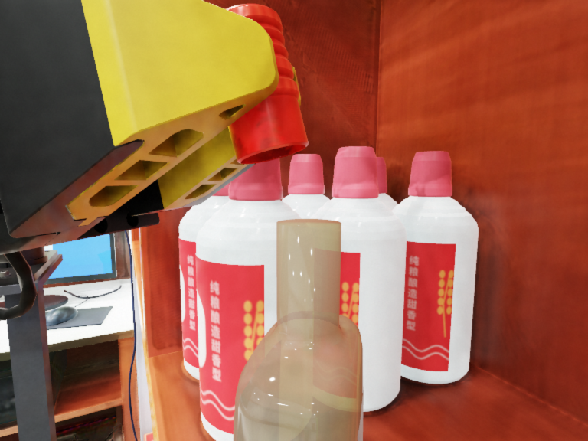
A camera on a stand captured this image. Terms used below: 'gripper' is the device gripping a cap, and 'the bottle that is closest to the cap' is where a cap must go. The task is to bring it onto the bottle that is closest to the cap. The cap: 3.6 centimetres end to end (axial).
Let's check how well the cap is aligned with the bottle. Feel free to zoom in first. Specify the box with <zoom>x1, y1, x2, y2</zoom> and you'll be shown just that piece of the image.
<zoom>210, 30, 430, 250</zoom>
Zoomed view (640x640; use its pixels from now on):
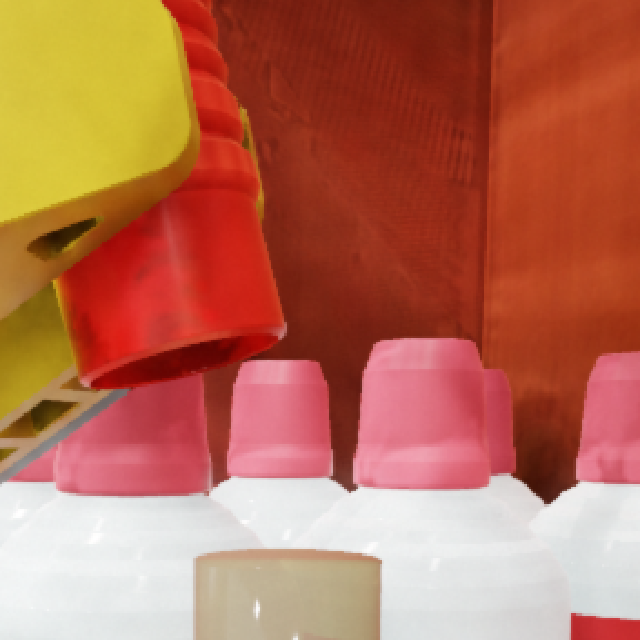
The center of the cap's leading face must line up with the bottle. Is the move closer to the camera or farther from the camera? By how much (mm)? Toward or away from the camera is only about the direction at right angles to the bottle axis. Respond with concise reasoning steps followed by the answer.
Bottom at (185, 363), bottle at (287, 559)
Gap along the axis ≈ 19.0 mm
Pushed straight on, it lands at (185, 556)
Its miss has a component of 2.5 px farther from the camera
Scale that way ≈ 1.25 px/mm
Offset = 2.5 / 1.25 = 2.0 mm
Final answer: Closer, 2.0 mm
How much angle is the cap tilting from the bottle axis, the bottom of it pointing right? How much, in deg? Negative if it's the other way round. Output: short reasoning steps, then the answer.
Bottom at (185, 363)
10 mm back along its center line: (159, 262)
If it were straight, that would be at (184, 258)
The difference has a component of 25.8 px left
At about 10.32 px/mm, that's 25.8 / 10.32 = 2.5 mm
Its rear end leans asin(2.5 / 10) = 14° that way, so its bottom points right
Final answer: 14
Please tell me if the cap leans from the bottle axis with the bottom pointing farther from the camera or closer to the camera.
Closer
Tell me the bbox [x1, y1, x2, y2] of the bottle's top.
[194, 548, 382, 572]
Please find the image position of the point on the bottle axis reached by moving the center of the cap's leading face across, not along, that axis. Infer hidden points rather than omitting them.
(289, 362)
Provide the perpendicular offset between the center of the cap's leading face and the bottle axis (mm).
10.3 mm
